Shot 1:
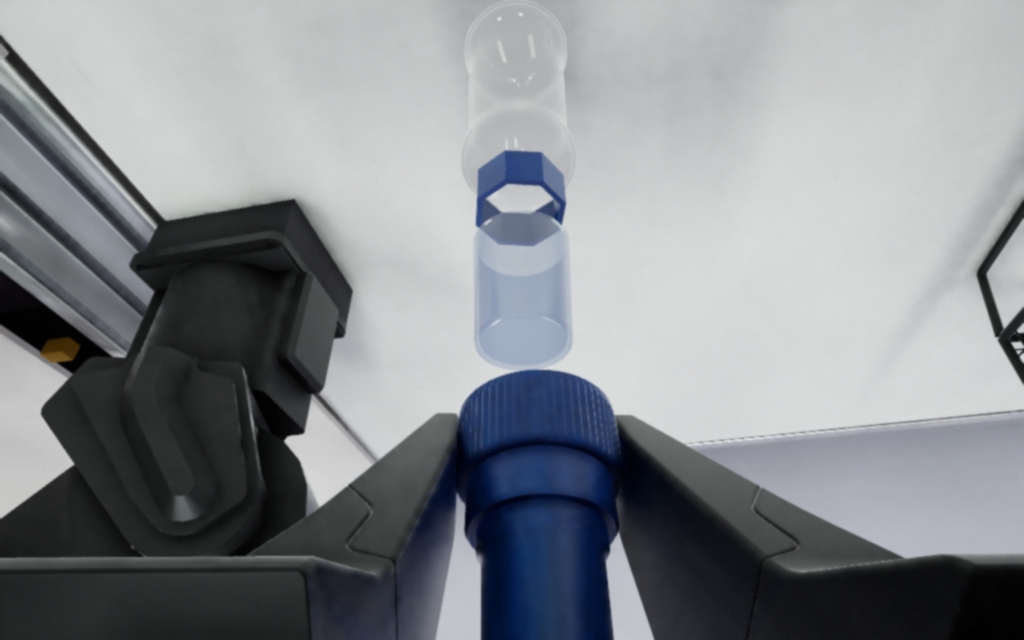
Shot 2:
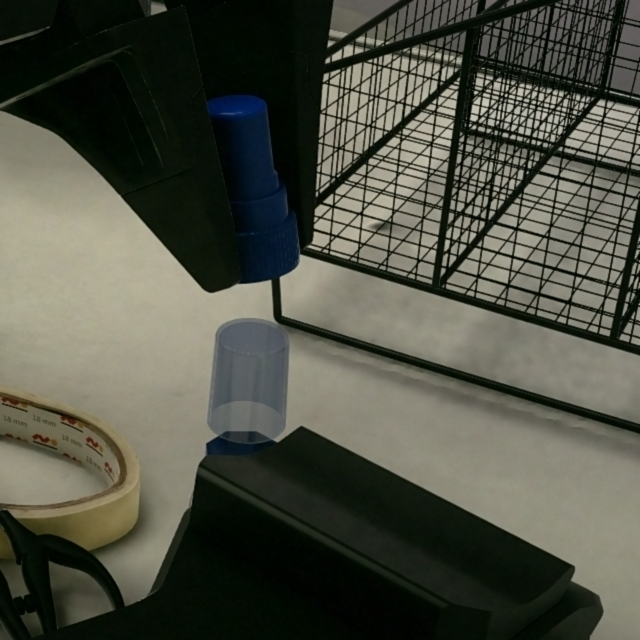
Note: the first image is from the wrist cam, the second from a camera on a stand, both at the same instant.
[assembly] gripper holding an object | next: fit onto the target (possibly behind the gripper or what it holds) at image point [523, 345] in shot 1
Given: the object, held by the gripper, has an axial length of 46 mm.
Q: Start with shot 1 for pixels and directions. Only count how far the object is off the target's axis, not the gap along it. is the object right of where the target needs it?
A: yes

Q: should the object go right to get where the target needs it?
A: no

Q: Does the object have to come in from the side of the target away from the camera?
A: No

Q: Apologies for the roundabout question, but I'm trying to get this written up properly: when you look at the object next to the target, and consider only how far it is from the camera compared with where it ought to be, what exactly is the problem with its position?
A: It's too close to the camera

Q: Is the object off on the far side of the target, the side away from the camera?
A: No

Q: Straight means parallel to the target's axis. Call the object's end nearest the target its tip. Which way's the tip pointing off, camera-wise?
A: Away from the camera.

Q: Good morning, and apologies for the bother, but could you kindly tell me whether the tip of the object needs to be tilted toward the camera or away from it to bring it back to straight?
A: Toward
